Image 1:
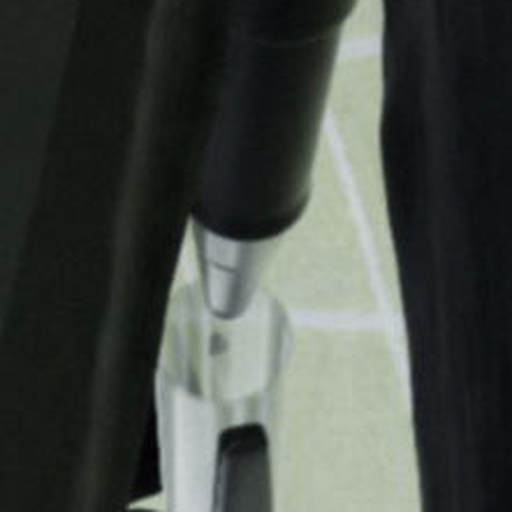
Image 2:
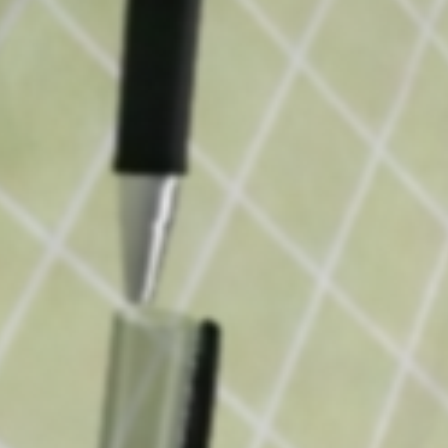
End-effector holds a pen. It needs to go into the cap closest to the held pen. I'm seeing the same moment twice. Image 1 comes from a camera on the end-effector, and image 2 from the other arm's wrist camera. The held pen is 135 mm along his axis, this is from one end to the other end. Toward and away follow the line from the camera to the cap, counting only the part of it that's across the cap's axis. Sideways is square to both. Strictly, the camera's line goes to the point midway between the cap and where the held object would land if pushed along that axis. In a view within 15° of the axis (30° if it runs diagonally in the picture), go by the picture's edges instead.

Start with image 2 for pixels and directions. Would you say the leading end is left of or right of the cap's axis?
Left
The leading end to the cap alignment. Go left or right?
Right
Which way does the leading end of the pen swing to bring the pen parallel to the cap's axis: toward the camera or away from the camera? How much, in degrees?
Away, 3.7 degrees
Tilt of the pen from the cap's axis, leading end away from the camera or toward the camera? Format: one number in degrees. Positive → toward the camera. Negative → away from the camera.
3.7
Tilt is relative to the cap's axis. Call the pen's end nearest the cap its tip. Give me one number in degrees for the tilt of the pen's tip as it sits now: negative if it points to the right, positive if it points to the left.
-2.2°
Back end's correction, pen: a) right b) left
a
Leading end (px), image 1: (226, 300)
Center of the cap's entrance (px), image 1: (222, 338)
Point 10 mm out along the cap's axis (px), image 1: (223, 270)
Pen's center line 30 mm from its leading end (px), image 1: (265, 49)
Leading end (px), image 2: (138, 303)
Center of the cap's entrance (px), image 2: (155, 317)
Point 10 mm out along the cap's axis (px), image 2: (165, 235)
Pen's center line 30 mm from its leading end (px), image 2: (159, 47)
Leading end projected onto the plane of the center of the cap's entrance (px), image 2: (136, 315)
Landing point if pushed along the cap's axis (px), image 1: (226, 310)
